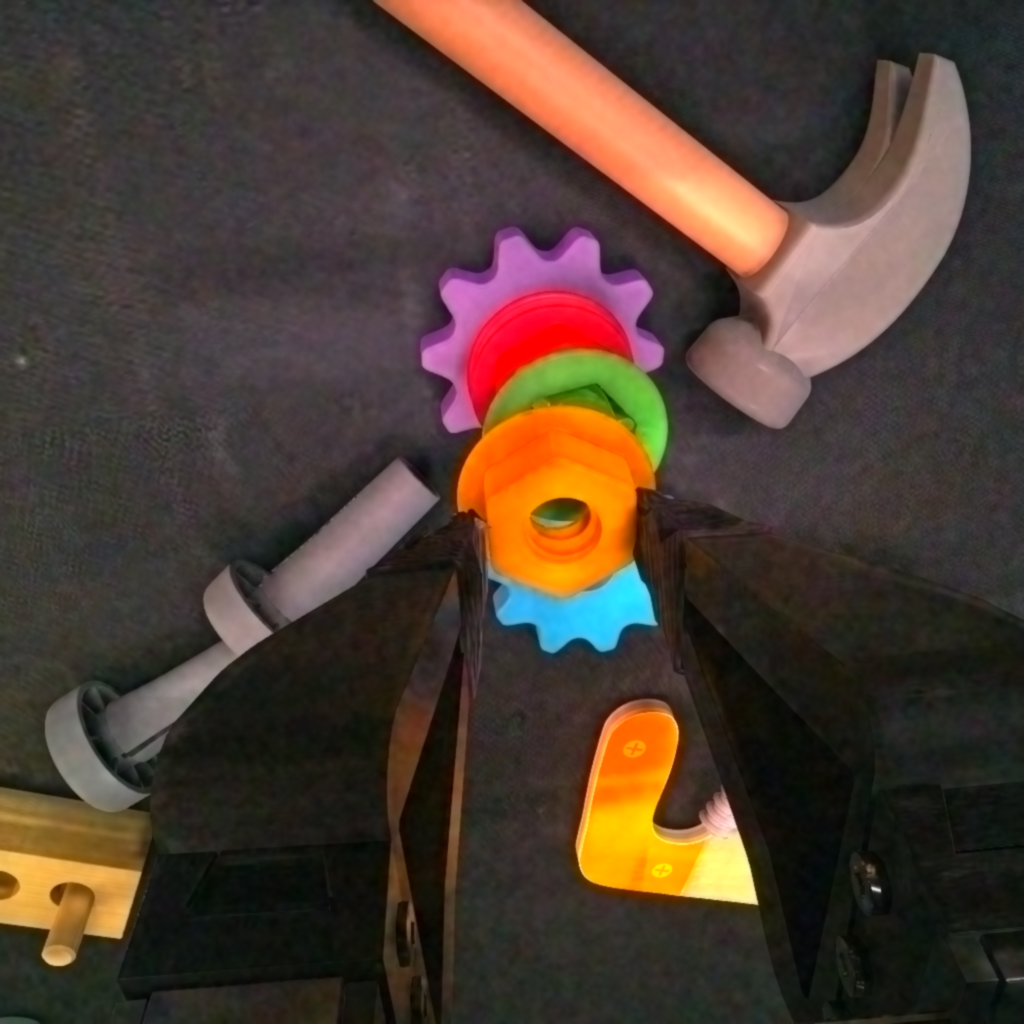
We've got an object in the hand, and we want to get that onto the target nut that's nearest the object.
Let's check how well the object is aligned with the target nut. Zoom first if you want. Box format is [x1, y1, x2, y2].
[290, 290, 770, 770]
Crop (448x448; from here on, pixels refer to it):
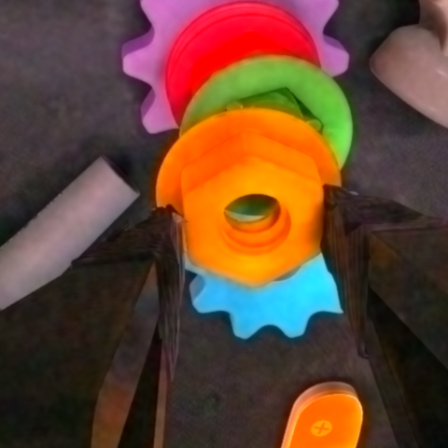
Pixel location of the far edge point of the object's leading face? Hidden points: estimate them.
[275, 261]
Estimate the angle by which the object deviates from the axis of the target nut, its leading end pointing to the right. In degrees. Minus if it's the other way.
+4
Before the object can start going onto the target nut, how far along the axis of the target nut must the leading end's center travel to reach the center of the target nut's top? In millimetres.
10.9 mm
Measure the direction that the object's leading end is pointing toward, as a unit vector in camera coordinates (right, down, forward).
[-0.04, -0.52, 0.86]
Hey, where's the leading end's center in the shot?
[248, 190]
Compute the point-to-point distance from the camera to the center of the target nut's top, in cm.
16.4 cm
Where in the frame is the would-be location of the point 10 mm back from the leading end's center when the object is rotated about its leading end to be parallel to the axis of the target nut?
[257, 217]
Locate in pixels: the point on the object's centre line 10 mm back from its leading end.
[253, 218]
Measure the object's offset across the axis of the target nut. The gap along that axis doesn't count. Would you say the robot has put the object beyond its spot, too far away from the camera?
Yes
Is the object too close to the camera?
No.
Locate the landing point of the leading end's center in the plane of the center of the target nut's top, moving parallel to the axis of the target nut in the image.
[239, 164]
